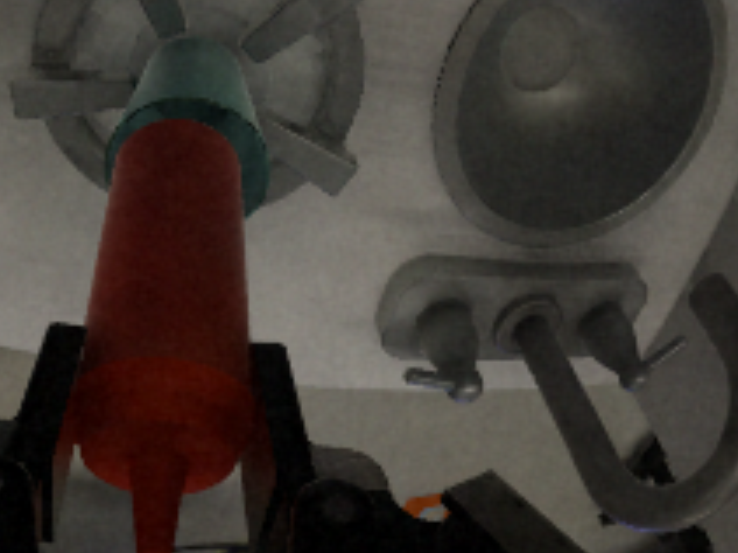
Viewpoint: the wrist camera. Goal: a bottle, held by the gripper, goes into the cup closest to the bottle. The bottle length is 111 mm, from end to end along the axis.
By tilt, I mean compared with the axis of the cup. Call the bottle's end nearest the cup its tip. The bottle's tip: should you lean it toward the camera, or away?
away
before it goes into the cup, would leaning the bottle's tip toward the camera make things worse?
yes
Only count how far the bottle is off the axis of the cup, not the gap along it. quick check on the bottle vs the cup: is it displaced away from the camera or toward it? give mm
toward the camera, 5.4 mm
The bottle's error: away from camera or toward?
Toward the camera.
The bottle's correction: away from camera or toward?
Away from the camera.
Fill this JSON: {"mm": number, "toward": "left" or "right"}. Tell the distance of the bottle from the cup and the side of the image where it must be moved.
{"mm": 2.7, "toward": "right"}
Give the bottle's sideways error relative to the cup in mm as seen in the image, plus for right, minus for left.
-2.7 mm
